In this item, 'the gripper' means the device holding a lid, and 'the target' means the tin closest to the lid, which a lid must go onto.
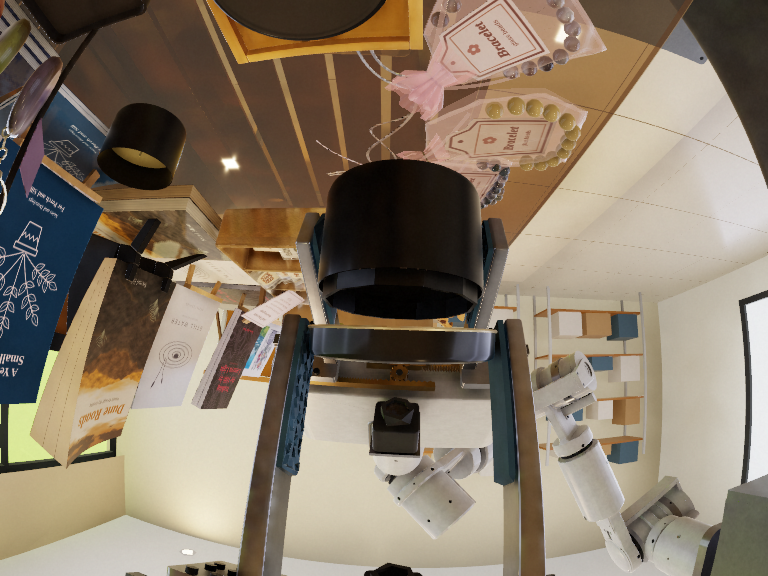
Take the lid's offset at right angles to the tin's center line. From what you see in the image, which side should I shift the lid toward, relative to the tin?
The left
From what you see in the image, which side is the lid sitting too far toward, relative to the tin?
The right
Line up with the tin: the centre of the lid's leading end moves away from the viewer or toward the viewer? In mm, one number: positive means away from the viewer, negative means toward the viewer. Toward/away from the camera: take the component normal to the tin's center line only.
8
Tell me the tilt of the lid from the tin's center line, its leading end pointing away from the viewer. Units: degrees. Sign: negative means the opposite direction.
-8
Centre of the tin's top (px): [399, 305]
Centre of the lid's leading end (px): [402, 329]
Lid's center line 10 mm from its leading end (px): [401, 356]
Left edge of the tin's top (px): [323, 302]
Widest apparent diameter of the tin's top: 154 px
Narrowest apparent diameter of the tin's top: 34 px
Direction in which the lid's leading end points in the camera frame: [0.03, -0.99, 0.13]
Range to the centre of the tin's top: 14.5 cm
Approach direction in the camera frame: [0.05, -0.96, 0.26]
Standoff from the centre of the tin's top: 10 mm
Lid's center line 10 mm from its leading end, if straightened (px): [401, 356]
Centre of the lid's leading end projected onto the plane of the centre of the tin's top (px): [403, 301]
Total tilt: 8 degrees
